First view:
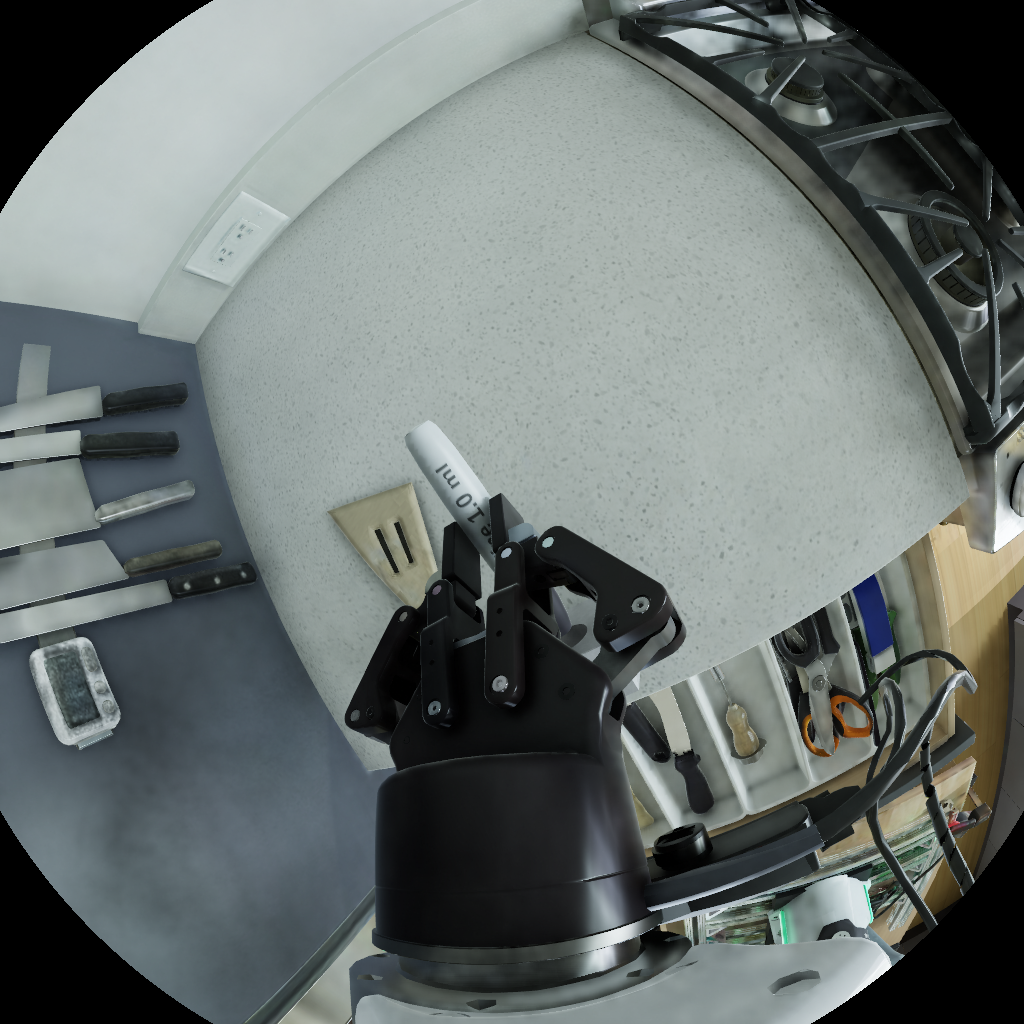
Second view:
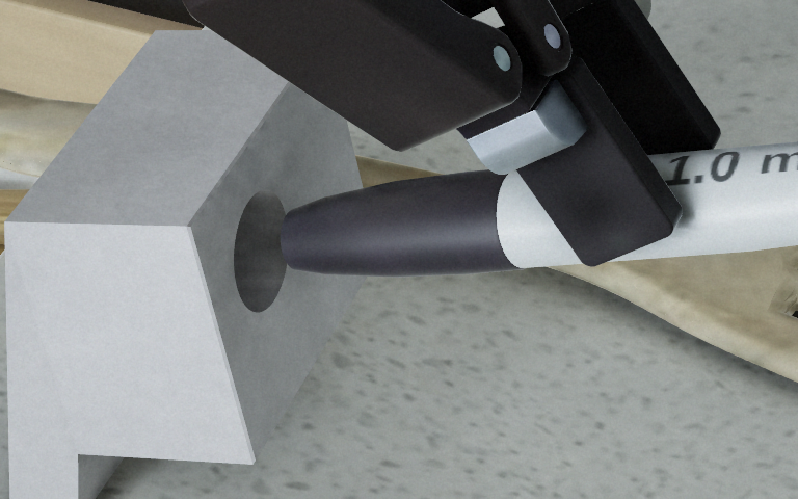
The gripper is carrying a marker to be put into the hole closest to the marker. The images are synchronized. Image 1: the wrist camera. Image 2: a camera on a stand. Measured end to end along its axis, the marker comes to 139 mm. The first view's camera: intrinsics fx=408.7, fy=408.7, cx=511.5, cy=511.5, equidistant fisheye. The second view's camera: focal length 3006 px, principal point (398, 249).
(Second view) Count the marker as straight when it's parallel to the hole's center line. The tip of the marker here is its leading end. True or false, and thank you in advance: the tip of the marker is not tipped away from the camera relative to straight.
False
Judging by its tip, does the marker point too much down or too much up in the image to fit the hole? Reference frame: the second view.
down
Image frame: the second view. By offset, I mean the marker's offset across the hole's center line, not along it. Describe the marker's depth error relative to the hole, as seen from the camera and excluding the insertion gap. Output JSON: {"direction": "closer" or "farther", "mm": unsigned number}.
{"direction": "closer", "mm": 3.5}
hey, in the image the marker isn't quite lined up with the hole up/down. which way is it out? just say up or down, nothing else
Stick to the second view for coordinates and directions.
up
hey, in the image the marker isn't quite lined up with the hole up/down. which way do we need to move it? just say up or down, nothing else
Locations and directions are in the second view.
down
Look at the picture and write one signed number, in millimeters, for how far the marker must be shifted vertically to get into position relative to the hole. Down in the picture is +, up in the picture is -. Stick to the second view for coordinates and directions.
+2.5 mm
